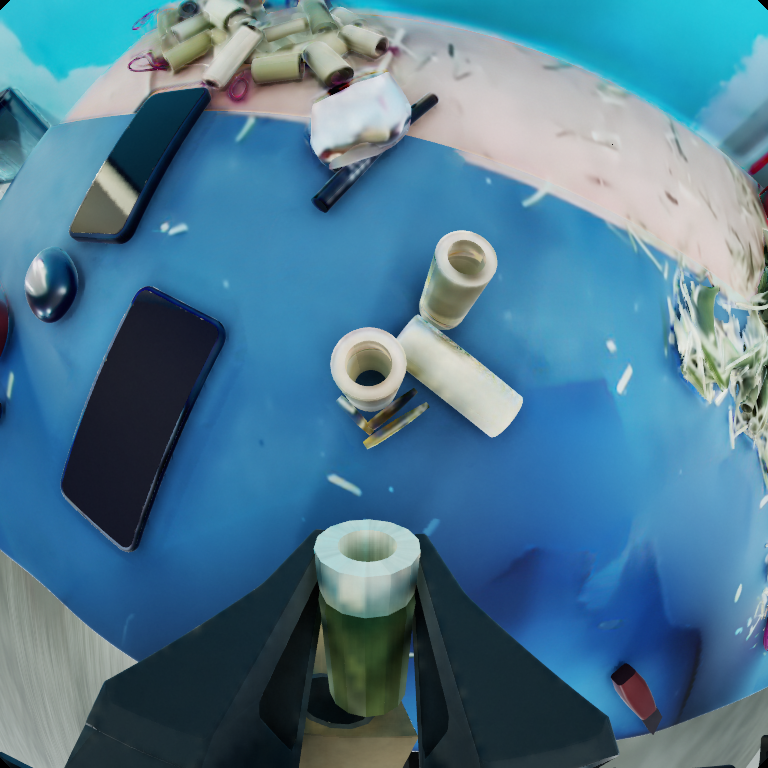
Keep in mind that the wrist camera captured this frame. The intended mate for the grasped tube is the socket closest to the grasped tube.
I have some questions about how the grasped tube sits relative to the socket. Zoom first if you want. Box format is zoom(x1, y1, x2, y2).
zoom(170, 408, 530, 768)
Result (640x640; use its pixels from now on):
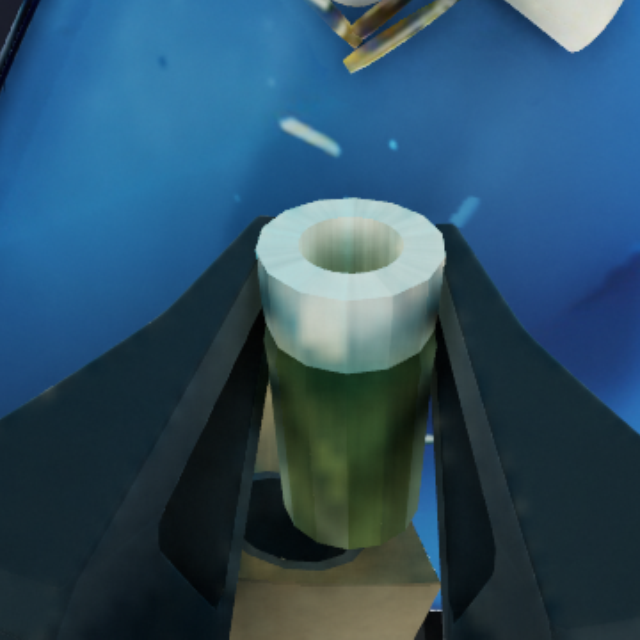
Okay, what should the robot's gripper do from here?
Tilt the grasped tube's back end 11.1° right and 17.9° away from the camera, pivoting on its leading end. Shift the grasped tube 10 mm left and 2 mm away from the camera. Then push it straight in.
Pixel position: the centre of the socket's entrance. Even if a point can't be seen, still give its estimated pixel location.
[292, 517]
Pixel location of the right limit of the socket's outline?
[357, 536]
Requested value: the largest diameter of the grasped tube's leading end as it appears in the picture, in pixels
133
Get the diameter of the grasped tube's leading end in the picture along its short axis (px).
98
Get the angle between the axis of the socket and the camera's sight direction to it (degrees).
48.3
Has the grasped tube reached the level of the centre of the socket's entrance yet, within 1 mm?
no
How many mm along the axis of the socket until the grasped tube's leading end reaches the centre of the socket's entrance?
13 mm
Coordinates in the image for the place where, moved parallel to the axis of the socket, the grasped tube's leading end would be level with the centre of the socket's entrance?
[336, 538]
